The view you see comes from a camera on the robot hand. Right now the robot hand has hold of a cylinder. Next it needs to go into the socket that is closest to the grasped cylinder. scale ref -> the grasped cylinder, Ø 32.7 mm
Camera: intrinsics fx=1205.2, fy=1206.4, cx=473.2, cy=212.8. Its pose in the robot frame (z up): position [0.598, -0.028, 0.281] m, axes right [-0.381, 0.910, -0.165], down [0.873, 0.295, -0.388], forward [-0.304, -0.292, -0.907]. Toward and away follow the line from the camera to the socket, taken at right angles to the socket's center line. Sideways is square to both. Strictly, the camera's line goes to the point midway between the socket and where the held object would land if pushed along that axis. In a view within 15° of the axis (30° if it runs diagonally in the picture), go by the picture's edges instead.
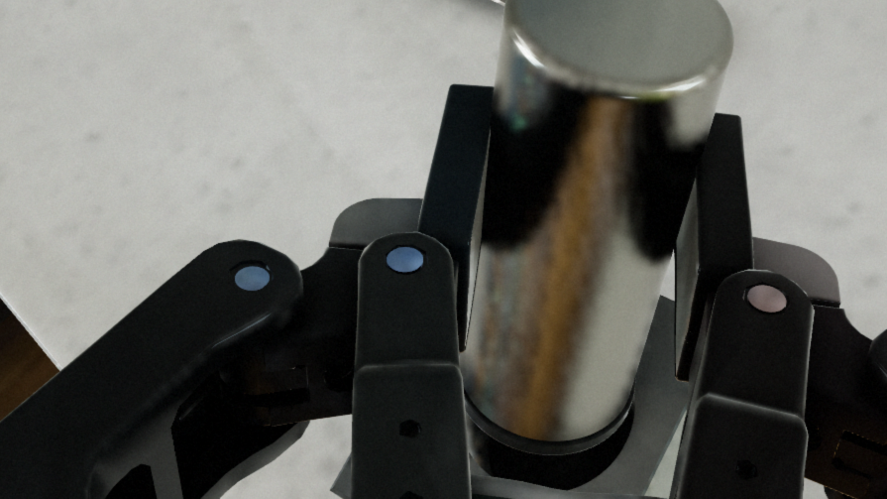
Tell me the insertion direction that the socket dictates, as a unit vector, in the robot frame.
[0.00, 0.00, -1.00]

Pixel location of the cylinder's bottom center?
[543, 379]

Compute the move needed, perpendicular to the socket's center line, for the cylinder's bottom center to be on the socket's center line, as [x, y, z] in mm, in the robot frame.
[2.4, 0.3, 0.0]

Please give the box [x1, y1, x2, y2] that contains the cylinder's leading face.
[453, 310, 632, 456]

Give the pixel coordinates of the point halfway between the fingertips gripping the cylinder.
[587, 147]

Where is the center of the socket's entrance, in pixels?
[544, 402]

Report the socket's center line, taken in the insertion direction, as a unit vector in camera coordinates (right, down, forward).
[0.17, 0.39, 0.91]

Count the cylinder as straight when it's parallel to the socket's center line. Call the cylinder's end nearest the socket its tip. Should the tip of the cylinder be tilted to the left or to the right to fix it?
The tip should be tilted to the right.

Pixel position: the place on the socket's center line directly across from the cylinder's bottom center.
[539, 392]

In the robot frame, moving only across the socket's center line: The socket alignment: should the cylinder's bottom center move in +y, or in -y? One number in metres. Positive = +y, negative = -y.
+0.0003

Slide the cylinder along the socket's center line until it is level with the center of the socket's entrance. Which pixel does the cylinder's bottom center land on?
[547, 390]

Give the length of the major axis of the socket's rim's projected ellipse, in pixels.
180

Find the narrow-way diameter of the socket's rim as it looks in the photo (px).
174

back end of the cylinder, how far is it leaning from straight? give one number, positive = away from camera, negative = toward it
+15°

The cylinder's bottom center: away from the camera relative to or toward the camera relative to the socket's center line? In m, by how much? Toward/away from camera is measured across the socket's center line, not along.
0.0019 m away

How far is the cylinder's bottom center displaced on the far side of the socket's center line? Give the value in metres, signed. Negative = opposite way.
+0.0019
